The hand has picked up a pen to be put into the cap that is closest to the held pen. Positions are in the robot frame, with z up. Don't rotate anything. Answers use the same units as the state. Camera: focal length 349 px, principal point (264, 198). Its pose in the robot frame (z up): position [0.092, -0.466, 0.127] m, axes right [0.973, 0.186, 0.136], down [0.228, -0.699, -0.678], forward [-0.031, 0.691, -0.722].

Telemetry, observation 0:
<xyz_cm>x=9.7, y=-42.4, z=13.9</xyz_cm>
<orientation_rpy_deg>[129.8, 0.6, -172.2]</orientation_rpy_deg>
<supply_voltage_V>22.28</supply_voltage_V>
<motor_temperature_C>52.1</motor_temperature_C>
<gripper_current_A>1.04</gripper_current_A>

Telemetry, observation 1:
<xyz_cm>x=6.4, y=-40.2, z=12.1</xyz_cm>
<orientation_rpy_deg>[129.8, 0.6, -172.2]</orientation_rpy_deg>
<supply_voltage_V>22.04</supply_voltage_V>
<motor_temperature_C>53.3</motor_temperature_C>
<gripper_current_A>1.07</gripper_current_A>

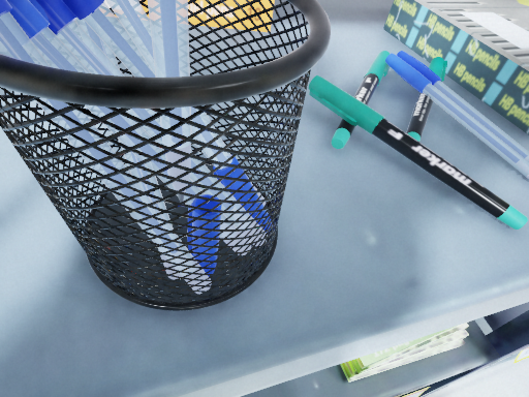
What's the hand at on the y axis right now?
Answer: -40.2
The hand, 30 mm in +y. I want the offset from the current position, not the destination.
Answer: x=0.0, y=3.0, z=0.0
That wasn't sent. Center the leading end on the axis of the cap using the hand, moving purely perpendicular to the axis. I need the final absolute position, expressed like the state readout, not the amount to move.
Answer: x=7.1, y=-39.9, z=12.1
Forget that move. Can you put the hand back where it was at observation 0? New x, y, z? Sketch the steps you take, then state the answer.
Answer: Now at x=6.4, y=-40.2, z=12.1
Move by x=3.3, y=-2.2, z=1.8
x: 6.4 + 3.3 = 9.7
y: -40.2 - 2.2 = -42.4
z: 12.1 + 1.8 = 13.9
Answer: x=9.7, y=-42.4, z=13.9
